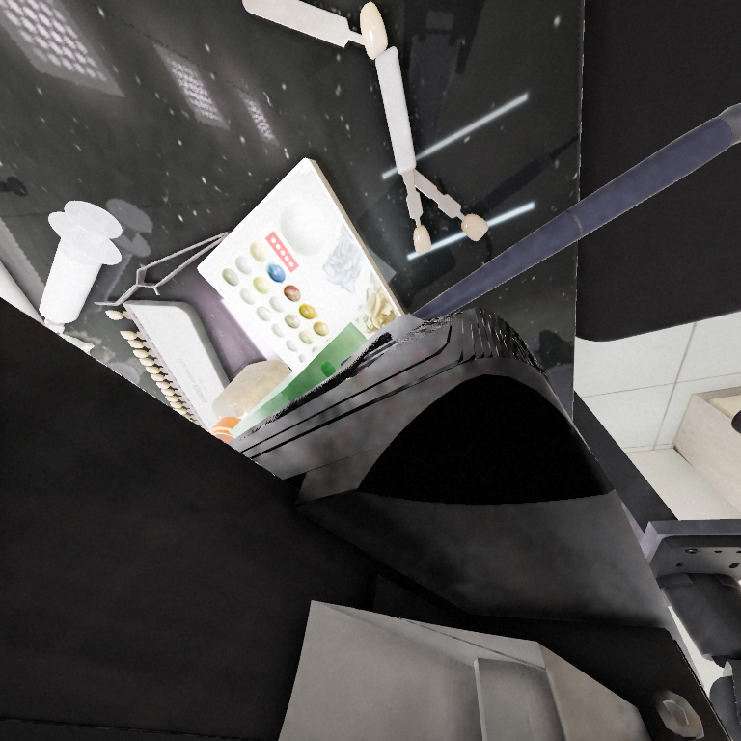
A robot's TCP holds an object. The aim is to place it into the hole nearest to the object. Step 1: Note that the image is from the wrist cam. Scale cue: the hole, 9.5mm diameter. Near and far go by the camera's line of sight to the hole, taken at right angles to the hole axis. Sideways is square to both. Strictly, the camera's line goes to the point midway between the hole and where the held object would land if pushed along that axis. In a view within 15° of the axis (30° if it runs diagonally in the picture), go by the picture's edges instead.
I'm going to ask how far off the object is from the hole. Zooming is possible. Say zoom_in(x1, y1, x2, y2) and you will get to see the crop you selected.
zoom_in(280, 320, 380, 420)
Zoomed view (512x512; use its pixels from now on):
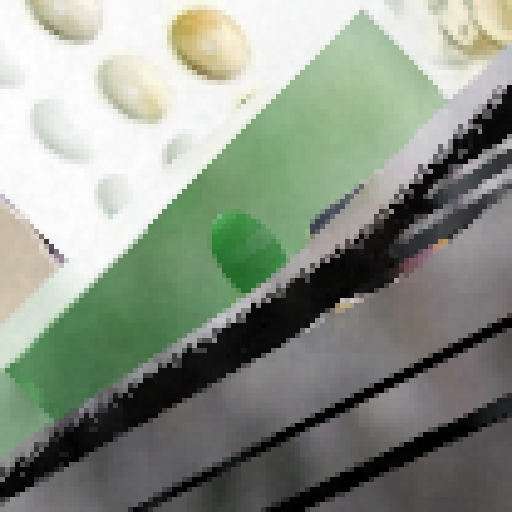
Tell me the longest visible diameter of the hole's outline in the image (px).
106 px
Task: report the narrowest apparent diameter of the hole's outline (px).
63 px
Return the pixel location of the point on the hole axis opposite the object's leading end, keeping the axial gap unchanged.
[277, 236]
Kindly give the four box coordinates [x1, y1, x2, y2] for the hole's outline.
[209, 210, 290, 302]
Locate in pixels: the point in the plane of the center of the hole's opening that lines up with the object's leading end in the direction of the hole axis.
[293, 262]
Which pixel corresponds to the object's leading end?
[319, 243]
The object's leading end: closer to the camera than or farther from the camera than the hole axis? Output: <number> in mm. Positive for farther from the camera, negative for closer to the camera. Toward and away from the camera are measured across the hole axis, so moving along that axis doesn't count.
+5
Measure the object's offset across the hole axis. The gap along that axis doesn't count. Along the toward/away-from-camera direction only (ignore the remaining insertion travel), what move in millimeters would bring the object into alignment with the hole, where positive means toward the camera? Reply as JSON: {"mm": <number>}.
{"mm": 5}
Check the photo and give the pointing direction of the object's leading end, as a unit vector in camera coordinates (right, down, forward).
[-0.78, 0.45, 0.44]
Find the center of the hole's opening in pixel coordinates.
[251, 256]
